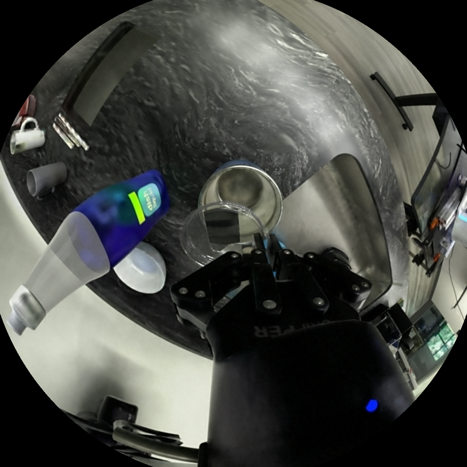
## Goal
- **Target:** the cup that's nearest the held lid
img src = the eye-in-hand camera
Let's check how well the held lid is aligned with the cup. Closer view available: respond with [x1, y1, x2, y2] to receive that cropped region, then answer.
[150, 110, 330, 290]
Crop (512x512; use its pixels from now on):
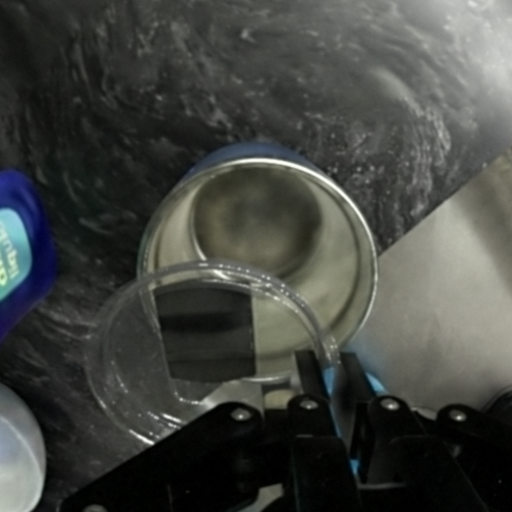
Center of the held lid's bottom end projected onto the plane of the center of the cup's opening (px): (214, 344)
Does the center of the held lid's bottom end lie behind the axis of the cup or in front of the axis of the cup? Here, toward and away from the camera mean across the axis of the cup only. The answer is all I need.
Behind
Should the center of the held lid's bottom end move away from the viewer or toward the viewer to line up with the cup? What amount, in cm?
Toward, 2.66 cm
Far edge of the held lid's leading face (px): (212, 426)
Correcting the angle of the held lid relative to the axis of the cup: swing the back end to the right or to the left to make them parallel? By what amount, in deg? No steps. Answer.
0°
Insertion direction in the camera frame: [0.01, -0.47, 0.88]
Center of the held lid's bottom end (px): (213, 353)
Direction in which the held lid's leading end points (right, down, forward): [0.03, -0.62, 0.79]
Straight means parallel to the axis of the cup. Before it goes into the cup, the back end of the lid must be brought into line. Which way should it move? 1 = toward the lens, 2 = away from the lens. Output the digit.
1
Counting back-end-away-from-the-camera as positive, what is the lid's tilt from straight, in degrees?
10 degrees
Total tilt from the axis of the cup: 10°
